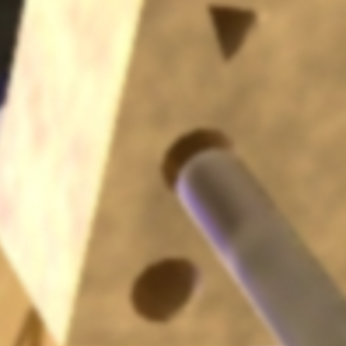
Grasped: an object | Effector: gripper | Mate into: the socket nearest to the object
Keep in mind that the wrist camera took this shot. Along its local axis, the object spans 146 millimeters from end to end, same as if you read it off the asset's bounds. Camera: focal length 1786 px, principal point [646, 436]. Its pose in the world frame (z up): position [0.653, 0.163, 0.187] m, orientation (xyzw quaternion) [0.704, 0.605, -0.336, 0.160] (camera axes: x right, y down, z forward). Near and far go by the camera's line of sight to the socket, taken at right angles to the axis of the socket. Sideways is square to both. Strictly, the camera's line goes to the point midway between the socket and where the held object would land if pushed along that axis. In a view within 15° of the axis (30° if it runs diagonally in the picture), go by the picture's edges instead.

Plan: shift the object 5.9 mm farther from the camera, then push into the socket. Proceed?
Yes. It's already straight, so go ahead.

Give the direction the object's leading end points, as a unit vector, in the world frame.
[-0.76, -0.64, 0.01]

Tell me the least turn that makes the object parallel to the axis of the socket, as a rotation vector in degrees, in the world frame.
[0, 0, 1]

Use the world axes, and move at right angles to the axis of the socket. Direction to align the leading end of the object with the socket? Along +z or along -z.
-z
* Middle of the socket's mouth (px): [200, 164]
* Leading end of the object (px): [212, 180]
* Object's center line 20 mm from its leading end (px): [284, 281]
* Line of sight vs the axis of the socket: 36°
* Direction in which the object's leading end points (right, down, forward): [-0.51, -0.60, 0.62]
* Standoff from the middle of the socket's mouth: 11.9 mm
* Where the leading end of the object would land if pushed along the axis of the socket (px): [173, 128]
